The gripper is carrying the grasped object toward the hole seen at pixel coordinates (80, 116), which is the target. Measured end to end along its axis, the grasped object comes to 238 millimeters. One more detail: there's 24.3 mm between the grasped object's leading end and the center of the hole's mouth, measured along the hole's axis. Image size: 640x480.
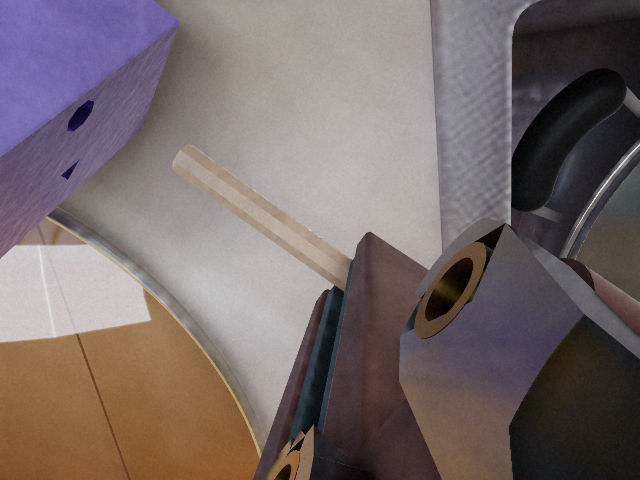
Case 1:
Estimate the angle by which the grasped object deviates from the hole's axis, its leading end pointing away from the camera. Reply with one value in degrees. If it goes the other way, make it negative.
13

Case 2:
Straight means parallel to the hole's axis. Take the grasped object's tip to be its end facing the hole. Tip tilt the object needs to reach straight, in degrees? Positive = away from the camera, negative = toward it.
-13°

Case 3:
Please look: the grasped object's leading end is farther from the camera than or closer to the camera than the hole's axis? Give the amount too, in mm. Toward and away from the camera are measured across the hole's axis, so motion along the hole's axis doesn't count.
Closer, 12.8 mm

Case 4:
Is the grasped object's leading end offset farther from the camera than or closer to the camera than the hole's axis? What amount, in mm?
Closer, 12.8 mm
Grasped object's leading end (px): (182, 157)
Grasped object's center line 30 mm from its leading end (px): (300, 241)
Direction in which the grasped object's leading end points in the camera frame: [-0.81, -0.58, 0.04]
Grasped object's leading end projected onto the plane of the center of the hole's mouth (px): (79, 81)
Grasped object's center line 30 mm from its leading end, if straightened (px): (297, 242)
